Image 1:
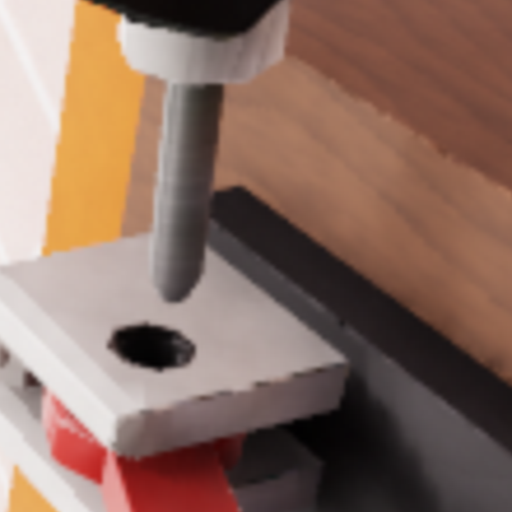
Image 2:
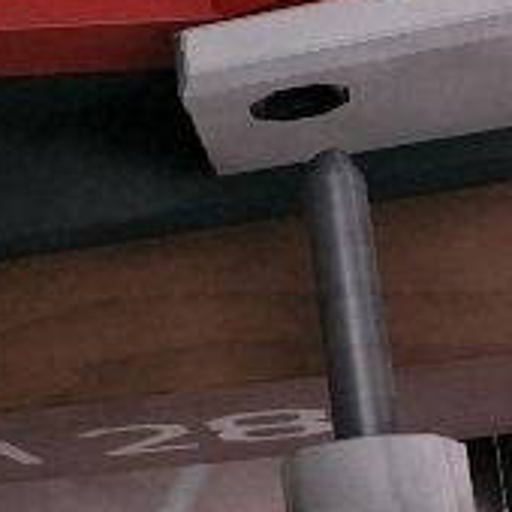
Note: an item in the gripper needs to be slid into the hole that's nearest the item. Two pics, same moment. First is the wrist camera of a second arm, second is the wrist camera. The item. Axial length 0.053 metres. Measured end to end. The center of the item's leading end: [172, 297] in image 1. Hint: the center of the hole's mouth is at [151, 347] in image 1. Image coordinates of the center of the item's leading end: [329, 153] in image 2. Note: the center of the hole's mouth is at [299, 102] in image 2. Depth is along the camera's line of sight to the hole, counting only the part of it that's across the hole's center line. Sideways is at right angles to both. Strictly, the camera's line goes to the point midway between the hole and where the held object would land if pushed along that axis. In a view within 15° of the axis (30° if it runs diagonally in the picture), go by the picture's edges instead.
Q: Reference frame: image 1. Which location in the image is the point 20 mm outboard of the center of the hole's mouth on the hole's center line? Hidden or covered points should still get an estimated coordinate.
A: [185, 164]

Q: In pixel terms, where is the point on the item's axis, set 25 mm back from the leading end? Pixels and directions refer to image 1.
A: [198, 63]

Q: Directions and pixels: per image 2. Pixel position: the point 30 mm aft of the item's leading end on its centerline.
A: [376, 499]

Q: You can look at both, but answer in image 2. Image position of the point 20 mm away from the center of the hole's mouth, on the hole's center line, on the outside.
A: [326, 332]

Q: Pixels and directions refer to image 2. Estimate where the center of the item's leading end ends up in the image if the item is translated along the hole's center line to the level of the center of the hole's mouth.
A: [323, 109]

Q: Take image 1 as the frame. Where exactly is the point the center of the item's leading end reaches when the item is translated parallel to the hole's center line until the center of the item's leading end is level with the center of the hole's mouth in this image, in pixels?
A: [166, 332]

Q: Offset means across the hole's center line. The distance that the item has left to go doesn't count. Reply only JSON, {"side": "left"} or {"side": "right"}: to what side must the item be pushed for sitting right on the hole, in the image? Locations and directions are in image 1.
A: {"side": "left"}

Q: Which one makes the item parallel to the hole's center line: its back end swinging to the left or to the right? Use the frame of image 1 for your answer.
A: right

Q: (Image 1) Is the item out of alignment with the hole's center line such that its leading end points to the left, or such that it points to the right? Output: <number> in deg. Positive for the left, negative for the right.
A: -4

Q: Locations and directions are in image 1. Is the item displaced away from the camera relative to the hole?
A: Yes

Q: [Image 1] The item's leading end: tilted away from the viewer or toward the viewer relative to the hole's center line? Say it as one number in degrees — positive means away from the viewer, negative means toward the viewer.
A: 2

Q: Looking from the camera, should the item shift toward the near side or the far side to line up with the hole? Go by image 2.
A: Near side
